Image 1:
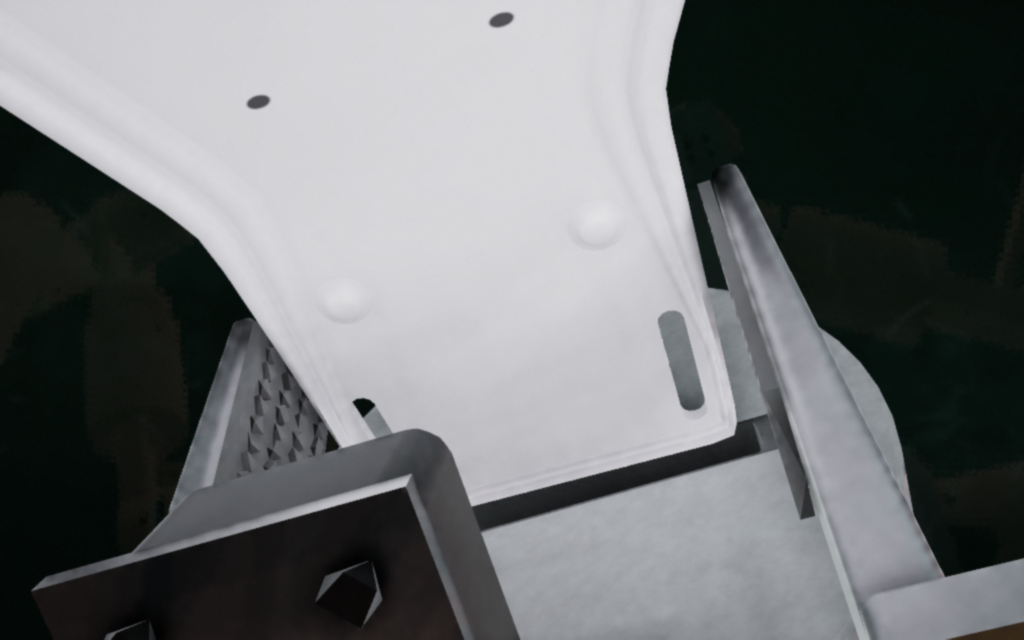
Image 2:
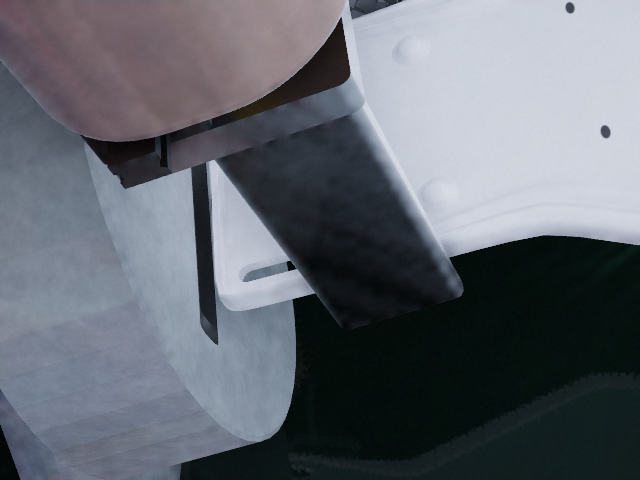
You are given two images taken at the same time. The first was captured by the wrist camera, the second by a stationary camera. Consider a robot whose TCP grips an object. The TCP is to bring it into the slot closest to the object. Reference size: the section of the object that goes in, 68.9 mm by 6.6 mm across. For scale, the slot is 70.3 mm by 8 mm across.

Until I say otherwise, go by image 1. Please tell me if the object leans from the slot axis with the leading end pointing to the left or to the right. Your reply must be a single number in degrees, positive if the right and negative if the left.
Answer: -0.4

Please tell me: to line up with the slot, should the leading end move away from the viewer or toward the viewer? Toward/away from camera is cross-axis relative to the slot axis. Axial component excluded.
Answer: Toward

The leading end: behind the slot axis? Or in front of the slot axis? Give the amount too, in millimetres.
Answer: 2 mm behind

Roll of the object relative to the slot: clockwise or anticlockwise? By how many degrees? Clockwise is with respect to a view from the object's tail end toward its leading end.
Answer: 1.5° clockwise

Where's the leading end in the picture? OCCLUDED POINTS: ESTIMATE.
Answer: [561, 472]

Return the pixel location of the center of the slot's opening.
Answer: [571, 488]

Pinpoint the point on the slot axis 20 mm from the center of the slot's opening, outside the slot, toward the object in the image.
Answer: [537, 413]

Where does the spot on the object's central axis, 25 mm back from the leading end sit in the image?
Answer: [518, 375]

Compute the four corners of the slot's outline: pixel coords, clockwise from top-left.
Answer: [394, 523], [754, 419], [765, 450], [393, 555]

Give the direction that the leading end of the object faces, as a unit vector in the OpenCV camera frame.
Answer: [0.32, 0.74, 0.59]

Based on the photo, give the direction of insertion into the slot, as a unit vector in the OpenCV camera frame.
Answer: [0.33, 0.74, 0.59]

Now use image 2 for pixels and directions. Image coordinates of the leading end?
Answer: [214, 187]

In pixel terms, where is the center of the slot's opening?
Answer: [200, 189]

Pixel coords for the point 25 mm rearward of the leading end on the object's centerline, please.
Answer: [317, 155]

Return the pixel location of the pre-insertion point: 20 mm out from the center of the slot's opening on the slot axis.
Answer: [282, 162]

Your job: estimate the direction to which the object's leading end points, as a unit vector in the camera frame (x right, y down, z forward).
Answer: [-0.93, 0.28, 0.24]

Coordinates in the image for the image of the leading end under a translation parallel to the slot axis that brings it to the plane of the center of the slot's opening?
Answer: [204, 190]

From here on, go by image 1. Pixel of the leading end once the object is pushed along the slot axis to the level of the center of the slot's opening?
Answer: [565, 481]
